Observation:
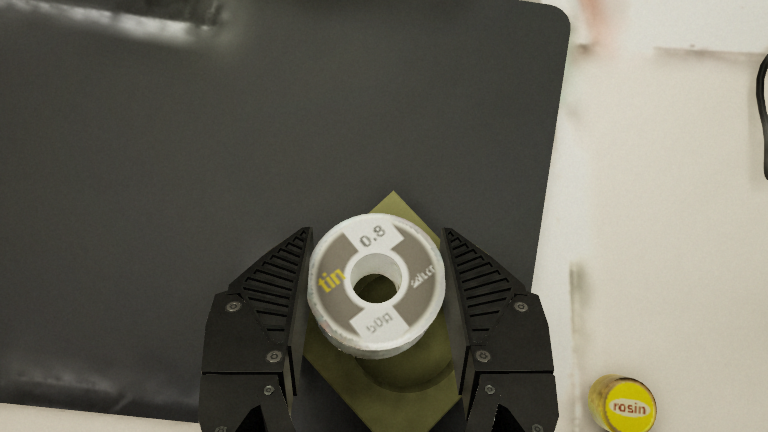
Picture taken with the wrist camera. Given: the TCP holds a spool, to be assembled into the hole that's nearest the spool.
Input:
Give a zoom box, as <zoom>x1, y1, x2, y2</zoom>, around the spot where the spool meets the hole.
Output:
<zoom>210, 112, 530, 432</zoom>
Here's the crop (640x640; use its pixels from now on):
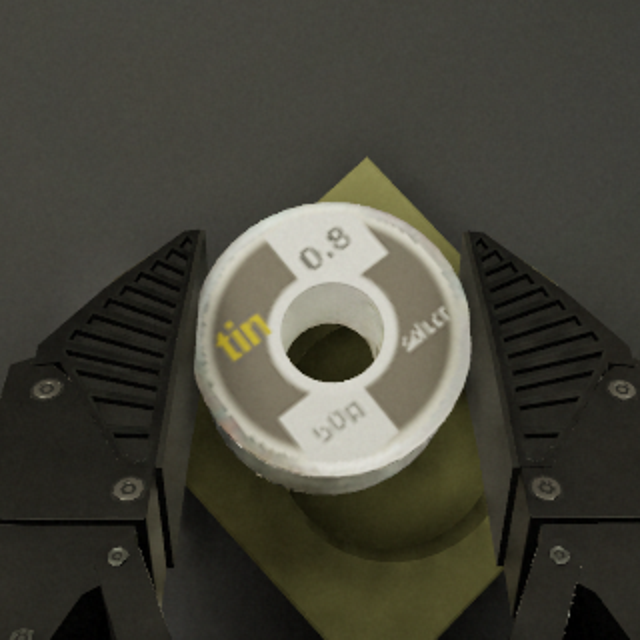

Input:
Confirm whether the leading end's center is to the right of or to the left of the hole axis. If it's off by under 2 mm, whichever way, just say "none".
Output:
Left

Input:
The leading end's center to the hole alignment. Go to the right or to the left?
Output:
Right
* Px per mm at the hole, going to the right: 4.2
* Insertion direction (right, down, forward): [-0.06, 0.17, 0.98]
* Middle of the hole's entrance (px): (395, 434)
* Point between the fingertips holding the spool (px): (333, 271)
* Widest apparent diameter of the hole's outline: 251 px
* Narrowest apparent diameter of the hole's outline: 241 px

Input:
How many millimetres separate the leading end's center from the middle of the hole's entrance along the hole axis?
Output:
Can't tell exactly when looking along the axis: roughly 0 to 16 mm. A side view would help.
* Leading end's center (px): (329, 367)
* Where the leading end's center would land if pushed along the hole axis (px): (328, 367)
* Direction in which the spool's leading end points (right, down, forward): [-0.06, 0.39, 0.92]
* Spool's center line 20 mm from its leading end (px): (333, 344)
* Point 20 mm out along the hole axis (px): (404, 438)
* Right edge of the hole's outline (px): (517, 433)

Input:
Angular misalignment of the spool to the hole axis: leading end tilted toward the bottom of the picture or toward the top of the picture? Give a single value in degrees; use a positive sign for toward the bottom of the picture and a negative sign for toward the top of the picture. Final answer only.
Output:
13.0

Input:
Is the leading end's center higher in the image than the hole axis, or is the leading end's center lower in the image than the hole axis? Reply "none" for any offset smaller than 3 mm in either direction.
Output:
Higher
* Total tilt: 13.0°
